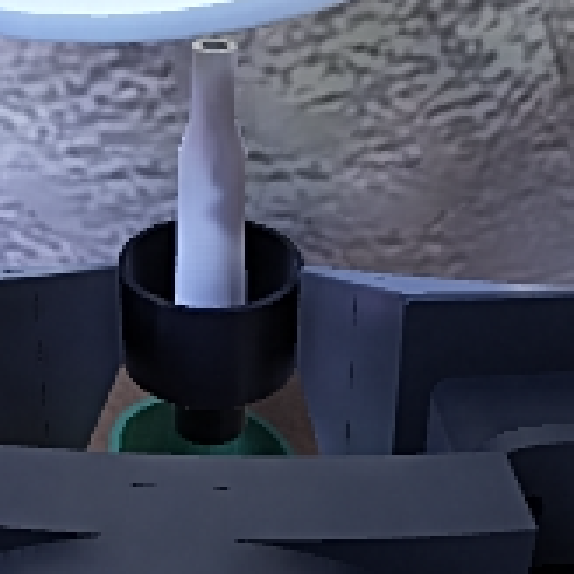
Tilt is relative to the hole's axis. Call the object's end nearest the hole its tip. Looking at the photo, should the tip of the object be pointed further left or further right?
It should be pointed further left.
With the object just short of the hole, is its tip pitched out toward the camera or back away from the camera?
Back away from the camera
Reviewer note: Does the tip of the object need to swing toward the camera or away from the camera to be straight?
The tip needs to swing 3.3° toward the camera.
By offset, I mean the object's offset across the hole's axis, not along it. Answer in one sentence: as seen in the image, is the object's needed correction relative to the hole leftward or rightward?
Its needed correction is rightward.
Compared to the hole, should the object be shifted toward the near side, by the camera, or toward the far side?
Toward the near side, 1.8 mm.
